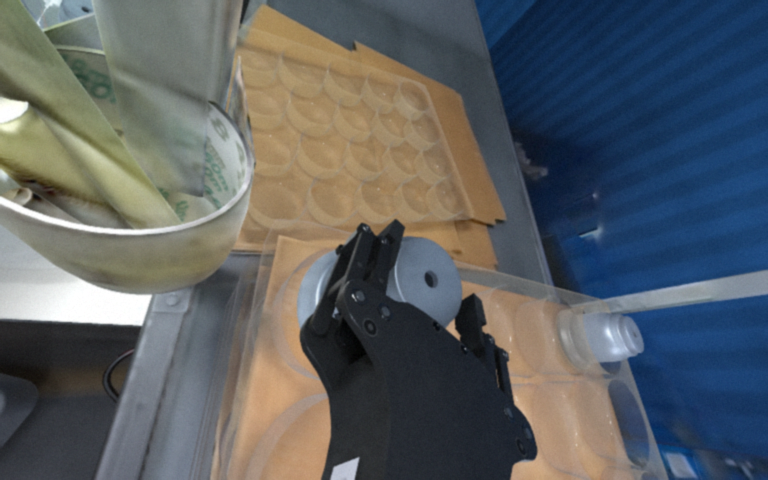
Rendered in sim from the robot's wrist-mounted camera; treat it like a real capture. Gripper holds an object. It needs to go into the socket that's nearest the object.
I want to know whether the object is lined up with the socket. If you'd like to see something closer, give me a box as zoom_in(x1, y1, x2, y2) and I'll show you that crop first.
zoom_in(200, 160, 460, 420)
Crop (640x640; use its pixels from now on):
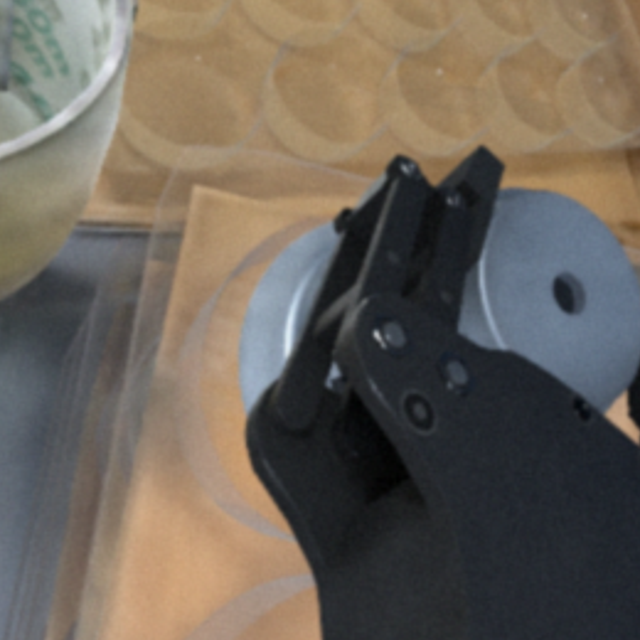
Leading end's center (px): (385, 360)
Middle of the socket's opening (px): (371, 367)
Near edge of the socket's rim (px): (205, 427)
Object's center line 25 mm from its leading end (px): (429, 344)
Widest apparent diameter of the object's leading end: 309 px
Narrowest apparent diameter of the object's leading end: 265 px
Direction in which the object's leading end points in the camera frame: [-0.56, 0.36, 0.75]
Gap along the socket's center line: 1.7 mm
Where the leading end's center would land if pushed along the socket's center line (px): (382, 361)
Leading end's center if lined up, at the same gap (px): (373, 366)
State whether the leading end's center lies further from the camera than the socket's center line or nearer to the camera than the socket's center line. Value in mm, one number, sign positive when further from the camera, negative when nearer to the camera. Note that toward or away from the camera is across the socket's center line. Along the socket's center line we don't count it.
4.5
